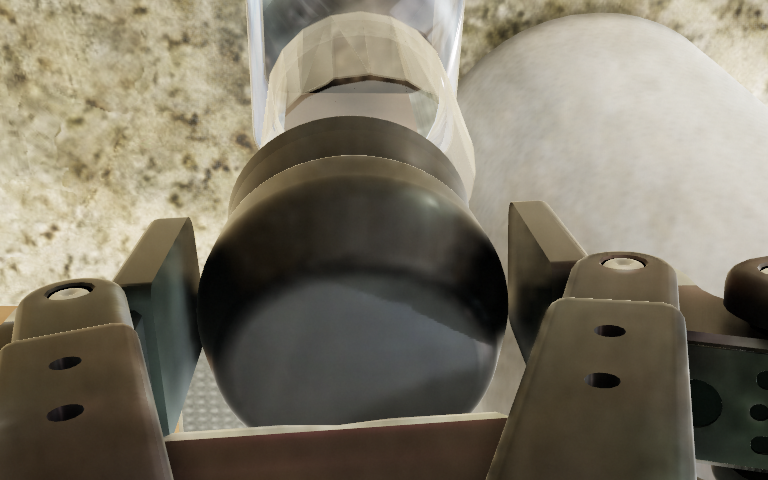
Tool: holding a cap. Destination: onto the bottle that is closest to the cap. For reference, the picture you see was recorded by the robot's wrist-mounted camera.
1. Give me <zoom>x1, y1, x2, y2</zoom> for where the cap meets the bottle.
<zoom>200, 0, 630, 430</zoom>
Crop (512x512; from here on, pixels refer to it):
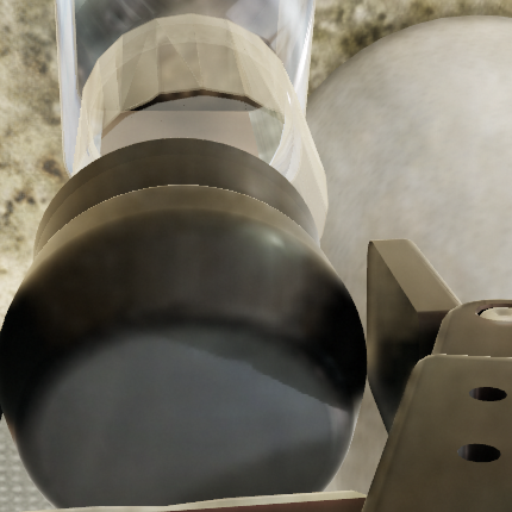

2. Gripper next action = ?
Swing the cap's rear end 2° toward the camera, pivoting on its leading end. Shift the cap 4.3 mm right and 5.9 mm toward the camera. Then guide it straight on.
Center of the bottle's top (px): (199, 217)
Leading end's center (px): (178, 266)
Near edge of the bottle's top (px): (190, 95)
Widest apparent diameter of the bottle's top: 255 px
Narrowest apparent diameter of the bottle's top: 222 px
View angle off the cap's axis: 34°
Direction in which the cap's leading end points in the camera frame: [-0.06, -0.57, 0.82]
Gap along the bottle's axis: 5.5 mm
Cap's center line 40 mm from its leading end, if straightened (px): (188, 425)
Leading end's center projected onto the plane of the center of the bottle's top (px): (176, 249)
